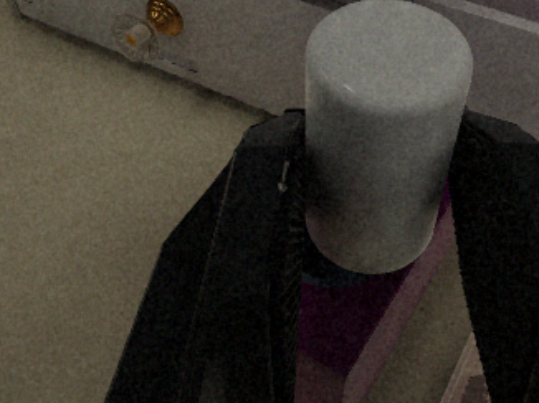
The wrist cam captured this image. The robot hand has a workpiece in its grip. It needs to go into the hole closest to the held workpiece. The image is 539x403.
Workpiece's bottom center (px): (370, 214)
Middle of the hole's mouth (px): (334, 225)
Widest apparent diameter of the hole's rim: 117 px
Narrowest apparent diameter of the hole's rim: 100 px
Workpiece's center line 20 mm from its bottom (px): (378, 147)
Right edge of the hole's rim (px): (393, 230)
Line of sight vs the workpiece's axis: 32°

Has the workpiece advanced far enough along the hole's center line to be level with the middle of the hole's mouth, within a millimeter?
No
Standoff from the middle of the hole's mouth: 16 mm
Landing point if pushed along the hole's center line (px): (364, 261)

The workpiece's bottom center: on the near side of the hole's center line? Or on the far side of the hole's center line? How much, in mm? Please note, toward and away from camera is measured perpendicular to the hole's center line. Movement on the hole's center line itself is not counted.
Near side, 8 mm

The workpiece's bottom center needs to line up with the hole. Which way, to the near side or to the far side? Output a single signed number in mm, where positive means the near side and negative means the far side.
-8

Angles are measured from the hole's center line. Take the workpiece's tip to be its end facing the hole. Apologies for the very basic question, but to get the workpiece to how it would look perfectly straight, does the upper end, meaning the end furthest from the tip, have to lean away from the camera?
Yes

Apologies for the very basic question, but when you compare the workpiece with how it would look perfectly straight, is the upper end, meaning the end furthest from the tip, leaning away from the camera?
No
